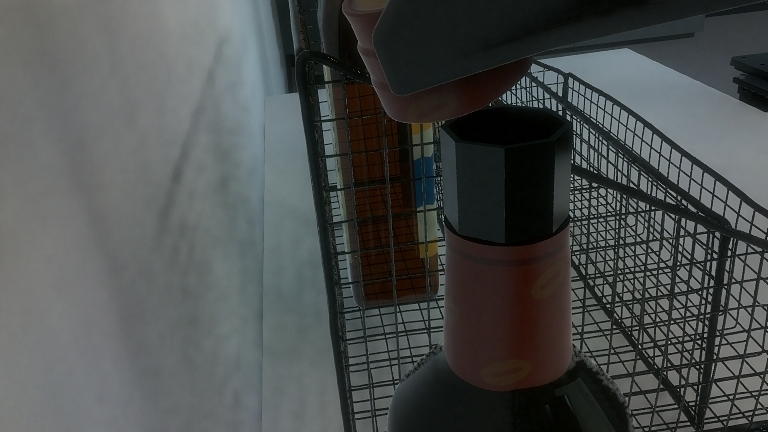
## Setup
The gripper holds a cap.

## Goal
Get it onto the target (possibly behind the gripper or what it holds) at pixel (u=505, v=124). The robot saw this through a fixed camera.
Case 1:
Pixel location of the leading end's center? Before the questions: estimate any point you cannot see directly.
[459, 86]
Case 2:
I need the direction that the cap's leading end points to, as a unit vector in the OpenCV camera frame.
[0.38, 0.76, 0.53]
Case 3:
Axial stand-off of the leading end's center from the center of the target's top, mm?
8.0 mm
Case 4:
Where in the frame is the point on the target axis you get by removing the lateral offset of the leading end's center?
[505, 86]
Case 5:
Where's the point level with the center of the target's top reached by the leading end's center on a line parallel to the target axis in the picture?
[460, 122]
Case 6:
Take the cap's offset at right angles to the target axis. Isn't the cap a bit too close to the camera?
No
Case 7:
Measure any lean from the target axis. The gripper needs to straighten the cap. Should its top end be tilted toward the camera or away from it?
away
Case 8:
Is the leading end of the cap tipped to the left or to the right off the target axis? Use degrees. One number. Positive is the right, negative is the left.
16
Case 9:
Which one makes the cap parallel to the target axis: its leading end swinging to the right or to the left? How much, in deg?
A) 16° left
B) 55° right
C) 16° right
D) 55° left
A
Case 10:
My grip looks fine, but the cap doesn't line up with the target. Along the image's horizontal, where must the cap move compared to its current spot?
To the right of it.
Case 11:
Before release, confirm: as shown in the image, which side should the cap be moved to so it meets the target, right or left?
Right
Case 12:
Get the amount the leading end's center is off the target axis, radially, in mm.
9.4 mm
